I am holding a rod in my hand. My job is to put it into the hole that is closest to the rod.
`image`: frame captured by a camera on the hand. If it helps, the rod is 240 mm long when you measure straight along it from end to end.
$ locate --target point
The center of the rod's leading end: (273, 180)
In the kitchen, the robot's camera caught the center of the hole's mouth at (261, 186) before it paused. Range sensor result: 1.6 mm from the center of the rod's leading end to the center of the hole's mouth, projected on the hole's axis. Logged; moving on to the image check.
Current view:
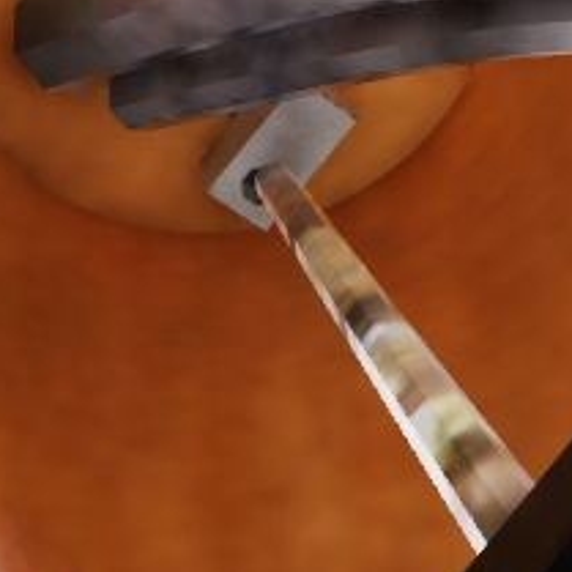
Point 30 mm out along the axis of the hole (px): (276, 229)
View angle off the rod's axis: 16 degrees
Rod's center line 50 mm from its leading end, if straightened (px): (302, 257)
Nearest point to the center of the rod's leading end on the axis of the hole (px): (262, 188)
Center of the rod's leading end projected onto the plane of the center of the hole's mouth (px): (272, 178)

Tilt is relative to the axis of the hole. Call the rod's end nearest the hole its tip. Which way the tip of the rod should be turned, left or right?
It should be turned to the right.

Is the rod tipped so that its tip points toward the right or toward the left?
Its tip points toward the left.

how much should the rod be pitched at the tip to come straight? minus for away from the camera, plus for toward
+7°

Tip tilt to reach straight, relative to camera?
7° toward the camera.
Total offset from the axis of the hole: 4 mm
